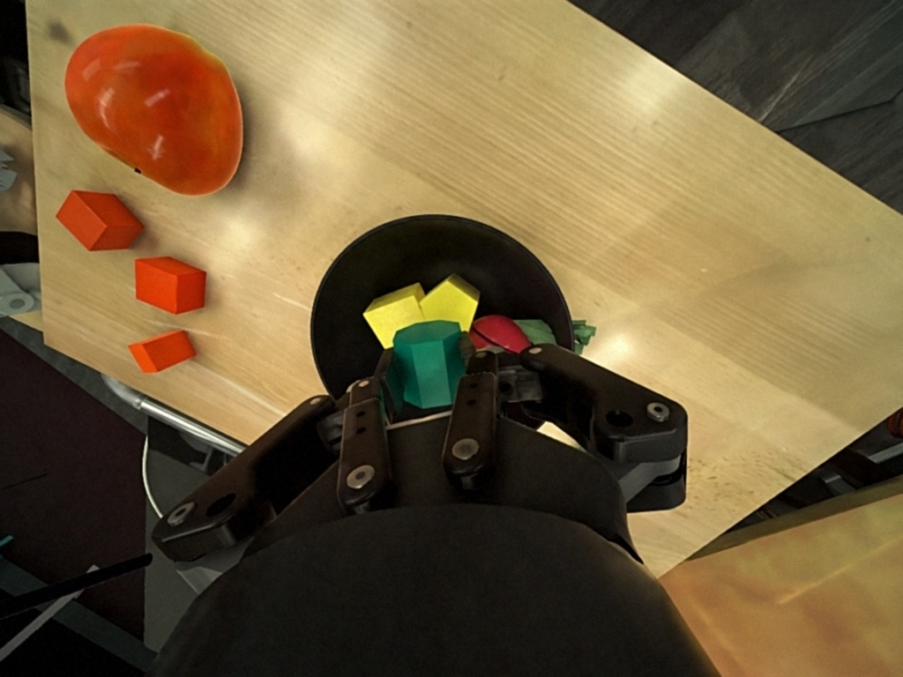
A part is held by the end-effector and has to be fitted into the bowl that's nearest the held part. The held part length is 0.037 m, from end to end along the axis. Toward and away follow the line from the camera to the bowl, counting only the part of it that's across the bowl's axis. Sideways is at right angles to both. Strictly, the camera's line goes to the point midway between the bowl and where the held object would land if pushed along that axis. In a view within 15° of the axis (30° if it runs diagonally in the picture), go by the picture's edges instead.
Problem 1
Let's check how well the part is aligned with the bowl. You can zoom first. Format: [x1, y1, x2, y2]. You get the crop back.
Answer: [180, 0, 740, 560]
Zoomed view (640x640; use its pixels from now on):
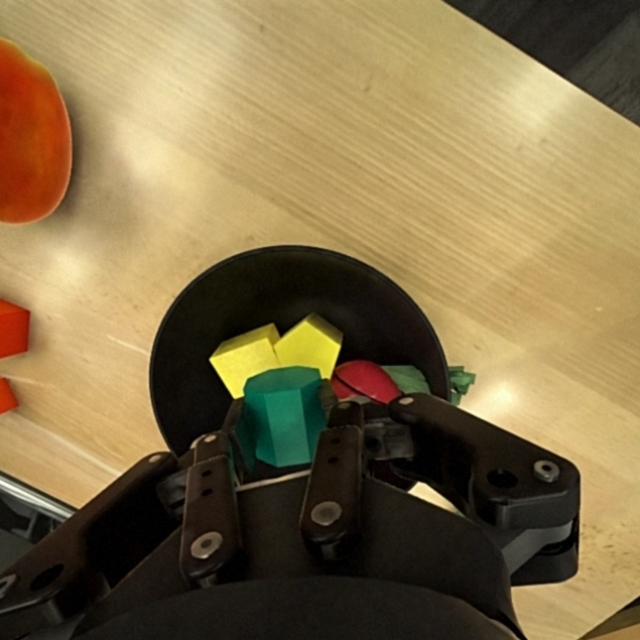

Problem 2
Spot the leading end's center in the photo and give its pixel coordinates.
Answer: [288, 399]

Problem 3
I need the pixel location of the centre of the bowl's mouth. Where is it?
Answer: [292, 407]

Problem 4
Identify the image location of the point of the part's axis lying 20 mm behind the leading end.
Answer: [288, 414]

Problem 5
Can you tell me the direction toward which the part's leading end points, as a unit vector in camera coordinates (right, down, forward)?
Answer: [-0.06, -0.33, 0.94]

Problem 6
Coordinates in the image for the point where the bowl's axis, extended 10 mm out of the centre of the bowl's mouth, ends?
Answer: [289, 415]

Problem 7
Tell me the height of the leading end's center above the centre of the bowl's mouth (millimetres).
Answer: 4.2 mm

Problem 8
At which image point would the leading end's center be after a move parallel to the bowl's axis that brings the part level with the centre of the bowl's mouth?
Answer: [289, 396]

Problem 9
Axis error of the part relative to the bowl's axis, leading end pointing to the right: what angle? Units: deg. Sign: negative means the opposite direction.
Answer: -9

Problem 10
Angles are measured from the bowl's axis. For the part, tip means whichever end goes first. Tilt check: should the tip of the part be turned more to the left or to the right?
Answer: right

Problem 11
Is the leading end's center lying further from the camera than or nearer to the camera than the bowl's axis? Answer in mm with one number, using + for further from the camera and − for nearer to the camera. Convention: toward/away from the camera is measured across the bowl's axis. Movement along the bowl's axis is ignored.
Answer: -5.7

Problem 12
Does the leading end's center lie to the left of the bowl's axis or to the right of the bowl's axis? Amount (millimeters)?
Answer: left, 4.2 mm

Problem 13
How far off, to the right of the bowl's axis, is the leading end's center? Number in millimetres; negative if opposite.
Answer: -4.2

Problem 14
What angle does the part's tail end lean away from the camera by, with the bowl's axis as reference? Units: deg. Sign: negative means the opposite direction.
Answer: -5

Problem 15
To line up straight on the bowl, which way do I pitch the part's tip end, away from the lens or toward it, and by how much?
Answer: Toward the lens, 5°

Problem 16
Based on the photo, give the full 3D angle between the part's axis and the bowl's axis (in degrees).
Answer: 11°

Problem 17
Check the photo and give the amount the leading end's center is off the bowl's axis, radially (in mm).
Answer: 7.1 mm
